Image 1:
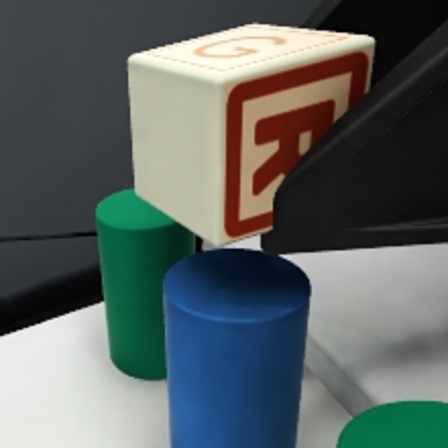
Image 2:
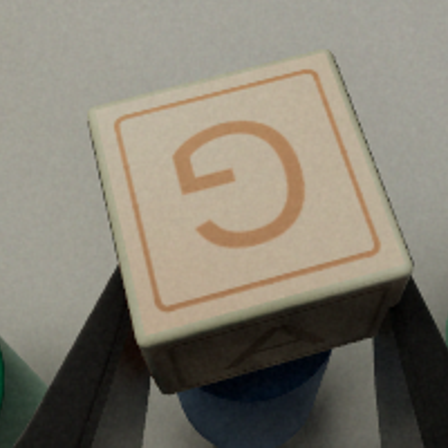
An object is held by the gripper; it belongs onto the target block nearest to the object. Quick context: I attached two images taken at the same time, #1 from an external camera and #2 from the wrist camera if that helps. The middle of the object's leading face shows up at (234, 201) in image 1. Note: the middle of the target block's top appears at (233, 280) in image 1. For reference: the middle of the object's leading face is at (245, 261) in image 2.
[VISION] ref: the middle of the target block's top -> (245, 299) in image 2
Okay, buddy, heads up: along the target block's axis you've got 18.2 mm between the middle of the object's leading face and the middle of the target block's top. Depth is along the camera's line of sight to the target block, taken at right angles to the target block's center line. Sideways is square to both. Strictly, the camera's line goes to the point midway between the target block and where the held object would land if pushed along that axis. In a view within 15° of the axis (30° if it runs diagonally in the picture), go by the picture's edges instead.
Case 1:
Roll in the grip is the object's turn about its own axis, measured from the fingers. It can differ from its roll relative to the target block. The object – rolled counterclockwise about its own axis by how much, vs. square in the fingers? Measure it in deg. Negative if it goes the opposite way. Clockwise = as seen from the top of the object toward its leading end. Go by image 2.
+18

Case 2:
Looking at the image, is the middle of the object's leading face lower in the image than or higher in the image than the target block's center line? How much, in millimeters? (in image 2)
0 mm

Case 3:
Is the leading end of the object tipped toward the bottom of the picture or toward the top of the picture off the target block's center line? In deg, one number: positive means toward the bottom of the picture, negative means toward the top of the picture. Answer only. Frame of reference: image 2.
0

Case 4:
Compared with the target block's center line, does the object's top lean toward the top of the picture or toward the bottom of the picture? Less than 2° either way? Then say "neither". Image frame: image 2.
neither

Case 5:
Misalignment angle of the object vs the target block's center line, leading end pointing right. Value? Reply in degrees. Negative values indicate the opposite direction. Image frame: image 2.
-1

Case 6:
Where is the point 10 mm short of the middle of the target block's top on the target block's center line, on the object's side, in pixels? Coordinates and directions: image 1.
(234, 238)

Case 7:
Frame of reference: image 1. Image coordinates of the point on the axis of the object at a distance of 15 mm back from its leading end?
(235, 126)

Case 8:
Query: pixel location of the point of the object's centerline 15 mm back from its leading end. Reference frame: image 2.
(246, 224)

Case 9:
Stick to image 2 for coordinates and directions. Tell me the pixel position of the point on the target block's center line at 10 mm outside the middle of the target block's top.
(245, 280)

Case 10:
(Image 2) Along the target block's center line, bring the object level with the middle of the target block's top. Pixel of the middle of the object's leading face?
(245, 297)

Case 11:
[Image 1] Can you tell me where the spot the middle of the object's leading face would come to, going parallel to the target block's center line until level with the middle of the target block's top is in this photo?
(232, 280)
